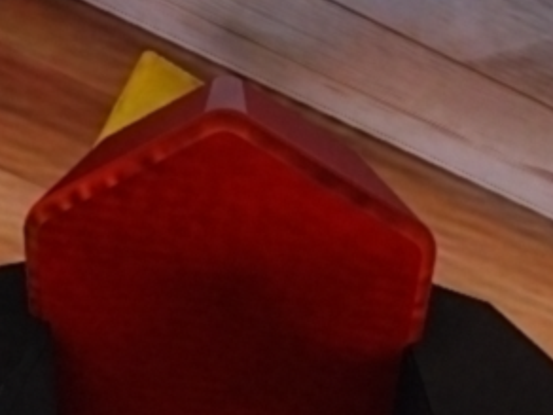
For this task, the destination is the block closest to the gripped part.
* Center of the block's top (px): (180, 184)
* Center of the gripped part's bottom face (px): (226, 226)
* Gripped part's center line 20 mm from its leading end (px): (225, 270)
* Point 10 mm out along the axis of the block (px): (178, 189)
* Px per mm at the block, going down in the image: 6.6
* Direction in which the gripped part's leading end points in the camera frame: [0.03, -0.40, 0.92]
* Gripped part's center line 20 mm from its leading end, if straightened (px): (230, 247)
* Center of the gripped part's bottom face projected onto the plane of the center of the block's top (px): (225, 221)

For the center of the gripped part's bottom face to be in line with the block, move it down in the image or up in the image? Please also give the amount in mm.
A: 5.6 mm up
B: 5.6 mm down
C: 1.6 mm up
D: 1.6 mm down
A

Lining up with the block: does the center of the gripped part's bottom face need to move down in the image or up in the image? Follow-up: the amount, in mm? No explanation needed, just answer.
5.6 mm up

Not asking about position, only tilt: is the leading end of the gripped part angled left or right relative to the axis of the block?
Right

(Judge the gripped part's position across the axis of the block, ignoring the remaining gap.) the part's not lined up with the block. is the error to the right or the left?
to the right

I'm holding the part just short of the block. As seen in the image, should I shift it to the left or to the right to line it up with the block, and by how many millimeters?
To the left, 6.8 mm

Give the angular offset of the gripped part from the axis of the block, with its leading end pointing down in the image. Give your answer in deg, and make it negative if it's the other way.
-8
